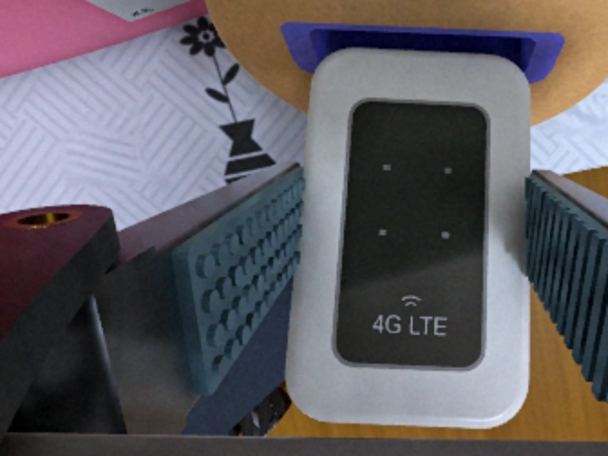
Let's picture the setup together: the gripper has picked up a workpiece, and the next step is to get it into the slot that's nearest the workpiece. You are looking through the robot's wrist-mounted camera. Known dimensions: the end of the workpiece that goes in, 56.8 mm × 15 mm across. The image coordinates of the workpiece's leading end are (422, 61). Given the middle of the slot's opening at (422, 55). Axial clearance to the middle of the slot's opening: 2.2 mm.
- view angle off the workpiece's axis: 59°
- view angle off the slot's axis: 53°
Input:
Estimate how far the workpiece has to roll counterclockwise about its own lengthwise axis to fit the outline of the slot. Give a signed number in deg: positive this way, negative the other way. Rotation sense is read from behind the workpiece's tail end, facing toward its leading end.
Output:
1
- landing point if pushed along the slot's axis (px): (423, 54)
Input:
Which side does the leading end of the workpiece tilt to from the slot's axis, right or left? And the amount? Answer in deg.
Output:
0°
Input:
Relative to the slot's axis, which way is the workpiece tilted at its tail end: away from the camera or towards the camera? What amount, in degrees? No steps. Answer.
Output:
away, 5°
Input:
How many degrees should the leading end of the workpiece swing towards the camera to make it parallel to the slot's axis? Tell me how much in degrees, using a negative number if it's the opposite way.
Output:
-5
